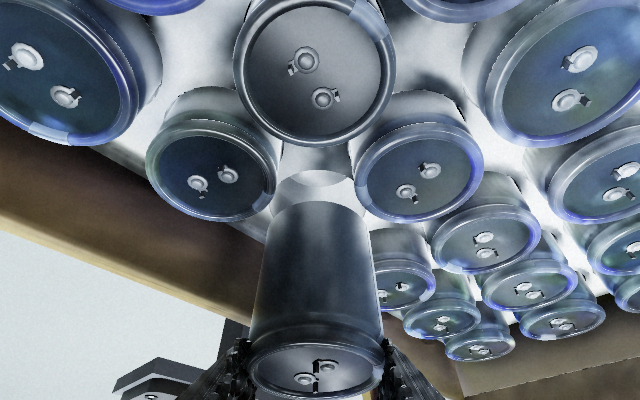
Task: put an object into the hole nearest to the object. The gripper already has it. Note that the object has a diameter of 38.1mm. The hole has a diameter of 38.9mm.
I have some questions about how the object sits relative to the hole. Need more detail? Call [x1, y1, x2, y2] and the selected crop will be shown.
[170, 50, 520, 400]
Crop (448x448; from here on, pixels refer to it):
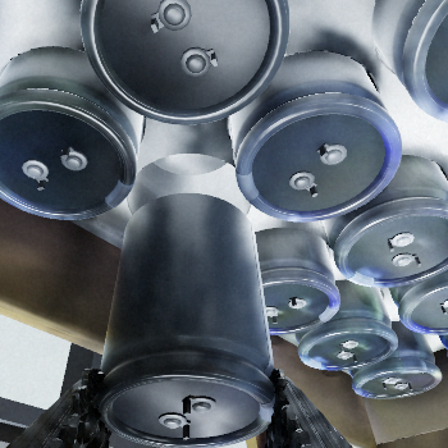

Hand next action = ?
Tilt the object's rear end 4.2° away from the camera, pivoting on its leading end. Then guide it straight in.

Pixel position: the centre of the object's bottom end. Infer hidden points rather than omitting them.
(189, 238)

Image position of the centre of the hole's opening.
(189, 201)

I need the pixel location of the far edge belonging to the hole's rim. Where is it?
(189, 240)

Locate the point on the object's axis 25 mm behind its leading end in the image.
(188, 312)

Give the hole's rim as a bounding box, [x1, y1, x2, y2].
[128, 154, 250, 240]

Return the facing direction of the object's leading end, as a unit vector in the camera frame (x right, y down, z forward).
[0.01, -0.65, 0.76]

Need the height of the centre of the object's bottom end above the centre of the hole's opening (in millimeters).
14.9

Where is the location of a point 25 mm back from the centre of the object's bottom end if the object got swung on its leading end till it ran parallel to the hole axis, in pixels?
(188, 316)

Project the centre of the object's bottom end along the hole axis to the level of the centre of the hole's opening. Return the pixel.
(190, 202)
